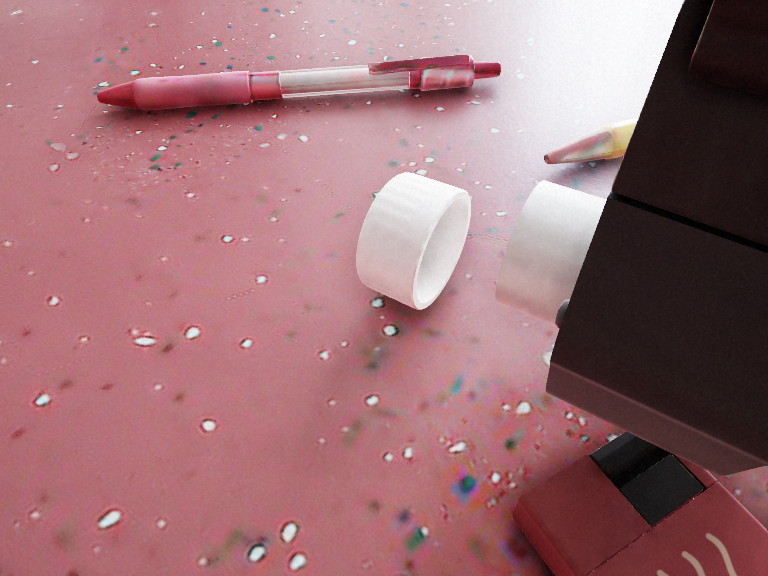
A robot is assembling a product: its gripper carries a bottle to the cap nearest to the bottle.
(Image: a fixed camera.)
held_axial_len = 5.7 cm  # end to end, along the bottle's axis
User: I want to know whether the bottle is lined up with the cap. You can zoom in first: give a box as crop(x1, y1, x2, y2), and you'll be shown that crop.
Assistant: crop(310, 40, 680, 410)
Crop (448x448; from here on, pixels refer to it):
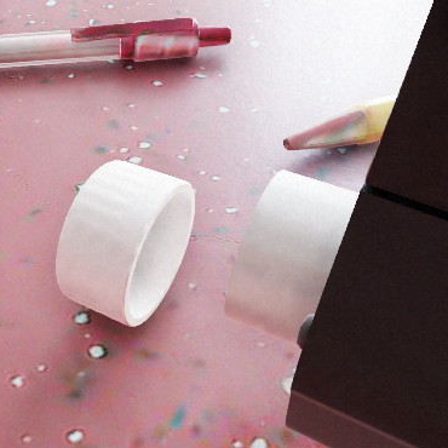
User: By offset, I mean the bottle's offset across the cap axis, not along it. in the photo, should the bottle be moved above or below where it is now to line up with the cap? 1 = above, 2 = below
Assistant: 2
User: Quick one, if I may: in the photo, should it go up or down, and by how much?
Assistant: Down, 7.8 mm
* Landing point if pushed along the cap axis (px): (154, 208)
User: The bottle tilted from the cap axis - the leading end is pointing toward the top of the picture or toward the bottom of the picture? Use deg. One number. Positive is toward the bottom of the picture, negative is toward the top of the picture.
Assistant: 1
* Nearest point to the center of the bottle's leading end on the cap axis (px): (252, 292)
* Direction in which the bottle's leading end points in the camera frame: [-0.86, -0.36, 0.36]
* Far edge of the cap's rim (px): (179, 261)
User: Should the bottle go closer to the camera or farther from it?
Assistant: Farther
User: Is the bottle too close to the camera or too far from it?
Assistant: Too close
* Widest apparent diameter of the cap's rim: 136 px
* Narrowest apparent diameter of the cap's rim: 40 px
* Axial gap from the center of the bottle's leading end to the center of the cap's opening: 19.1 mm
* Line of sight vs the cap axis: 73°
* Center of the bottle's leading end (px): (256, 245)
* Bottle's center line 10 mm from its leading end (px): (314, 266)
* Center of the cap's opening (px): (161, 256)
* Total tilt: 1°
